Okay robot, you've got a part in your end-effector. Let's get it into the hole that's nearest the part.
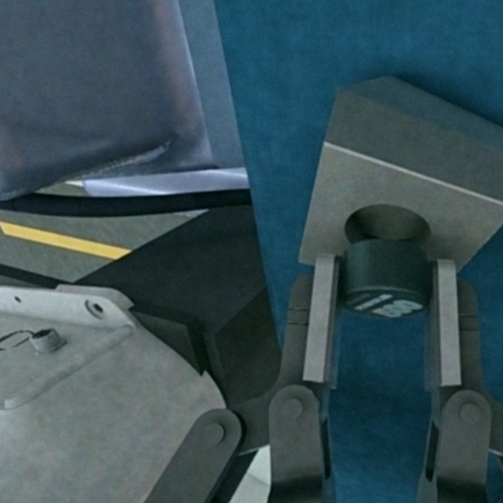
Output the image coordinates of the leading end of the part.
(385, 259)

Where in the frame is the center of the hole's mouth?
(388, 235)

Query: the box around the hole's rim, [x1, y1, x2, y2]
[344, 204, 431, 260]

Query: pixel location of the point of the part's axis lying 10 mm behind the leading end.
(384, 289)

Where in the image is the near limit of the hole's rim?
(391, 204)

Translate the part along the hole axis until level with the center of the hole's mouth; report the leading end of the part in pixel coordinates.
(388, 235)

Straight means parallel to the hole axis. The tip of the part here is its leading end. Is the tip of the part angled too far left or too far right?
Too far left

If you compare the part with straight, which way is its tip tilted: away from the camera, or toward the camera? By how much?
Toward the camera, 9 degrees

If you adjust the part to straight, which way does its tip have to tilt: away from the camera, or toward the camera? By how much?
Away from the camera, 9 degrees
